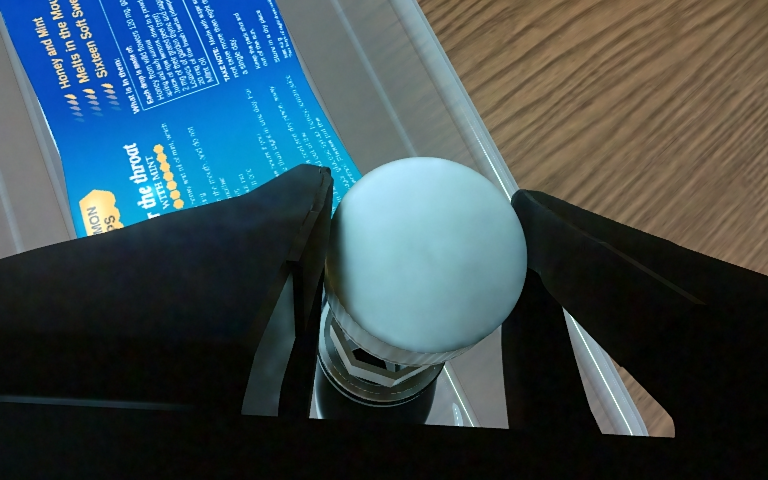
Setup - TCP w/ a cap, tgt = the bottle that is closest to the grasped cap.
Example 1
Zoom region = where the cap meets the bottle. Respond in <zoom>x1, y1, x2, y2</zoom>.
<zoom>220, 130, 550, 460</zoom>
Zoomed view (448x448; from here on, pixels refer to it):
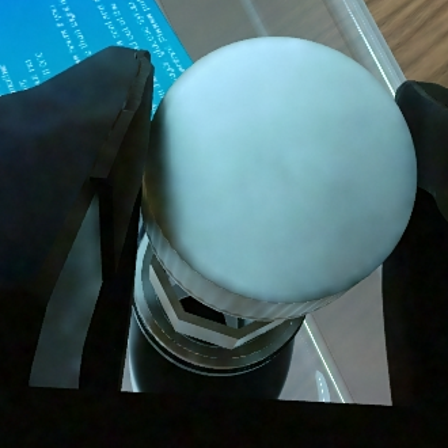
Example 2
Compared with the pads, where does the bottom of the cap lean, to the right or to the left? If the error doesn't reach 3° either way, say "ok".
ok
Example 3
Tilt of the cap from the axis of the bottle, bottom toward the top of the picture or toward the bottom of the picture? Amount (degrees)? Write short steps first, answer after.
Bottom at x=263, y=196
10 mm back along its center line: x=275, y=175
If it were straight, that would be at x=275, y=170
The difference has a component of 4.7 px toward the bottom of the picture
At about 8.69 px/mm, that's 4.7 / 8.69 = 0.5 mm
Its top leans asin(0.5 / 10) = 3° that way, so its bottom points toward the top of the picture
=> up, 3°
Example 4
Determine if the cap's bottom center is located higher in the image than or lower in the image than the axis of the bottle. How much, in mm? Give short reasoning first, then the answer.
Bottom at x=263, y=196, bottle at x=231, y=257
Gap along the axis ≈ 29.4 mm
Pushed straight on, it lands at x=239, y=250
Its miss has a component of 7.5 px toward the top of the picture
Scale that way ≈ 6.51 px/mm
Offset = 7.5 / 6.51 = 1.2 mm
=> higher, 1.2 mm
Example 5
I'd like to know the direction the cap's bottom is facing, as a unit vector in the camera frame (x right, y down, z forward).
[-0.08, 0.28, 0.96]
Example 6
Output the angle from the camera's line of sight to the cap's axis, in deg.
15°
